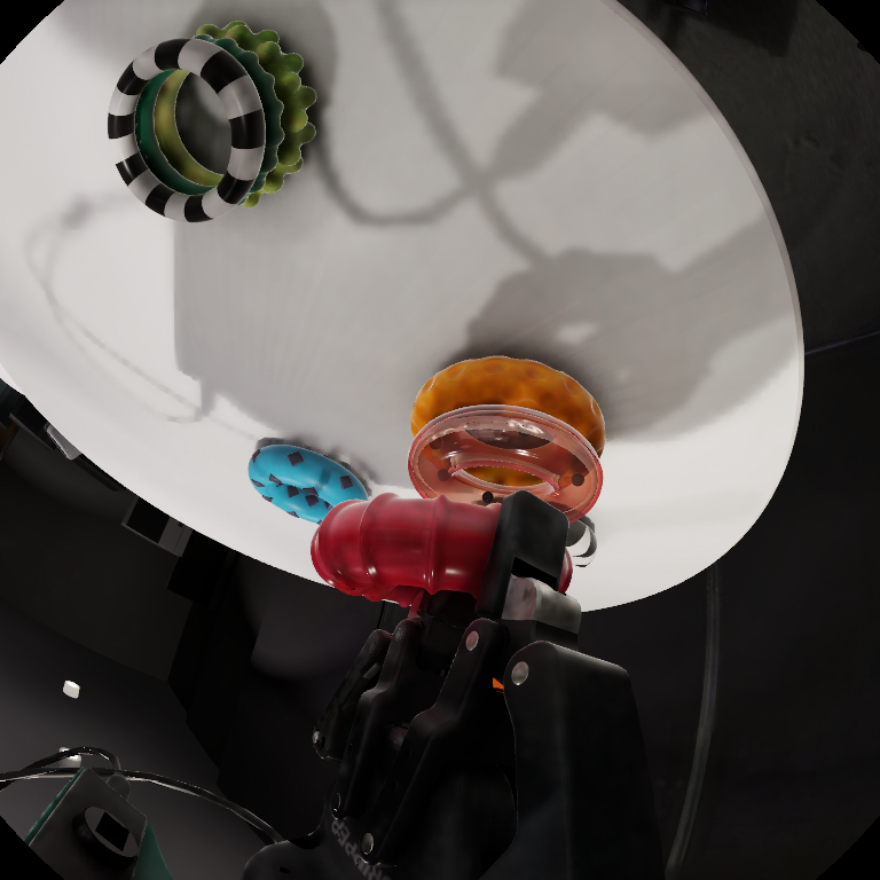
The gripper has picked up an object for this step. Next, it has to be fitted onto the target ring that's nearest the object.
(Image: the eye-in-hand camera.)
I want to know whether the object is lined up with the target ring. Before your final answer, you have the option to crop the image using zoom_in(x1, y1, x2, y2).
zoom_in(180, 310, 620, 750)
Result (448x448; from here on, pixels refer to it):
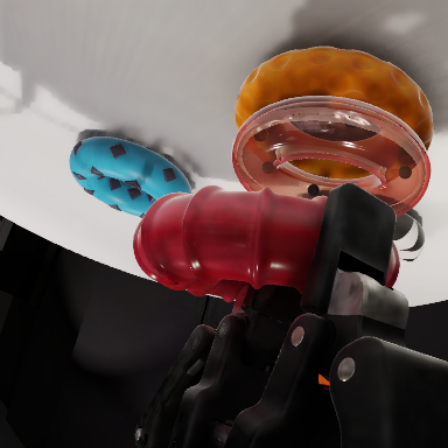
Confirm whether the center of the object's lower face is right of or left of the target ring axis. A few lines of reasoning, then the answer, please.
Leading end at (269, 221), target ring at (325, 194)
Gap along the axis ≈ 16.6 mm
Pushed straight on, it lands at (278, 182)
Its miss has a component of 48.7 px left
Scale that way ≈ 2.5 px/mm
Offset = 48.7 / 2.5 = 19.5 mm
Final answer: Left
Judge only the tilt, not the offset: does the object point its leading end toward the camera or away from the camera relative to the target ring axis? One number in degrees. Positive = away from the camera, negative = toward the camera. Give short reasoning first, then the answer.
Leading end at (269, 221)
20 mm back along its center line: (263, 272)
If it were straight, that would be at (258, 270)
The difference has a component of 0.9 px away from the camera
At about 0.63 px/mm, that's 0.9 / 0.63 = 1.4 mm
Its tail end leans asin(1.4 / 20) = 4° that way, so its leading end points toward the camera
Final answer: -4
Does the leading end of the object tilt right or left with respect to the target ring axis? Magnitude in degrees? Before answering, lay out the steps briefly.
Leading end at (269, 221)
20 mm back along its center line: (263, 272)
If it were straight, that would be at (258, 270)
The difference has a component of 5.6 px right
At about 2.76 px/mm, that's 5.6 / 2.76 = 2.0 mm
Its tail end leans asin(2.0 / 20) = 6° that way, so its leading end points left
Final answer: Left, 6°
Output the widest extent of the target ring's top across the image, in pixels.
175 px
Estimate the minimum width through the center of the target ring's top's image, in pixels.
78 px
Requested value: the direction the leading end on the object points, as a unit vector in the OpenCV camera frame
[0.11, -0.87, 0.48]
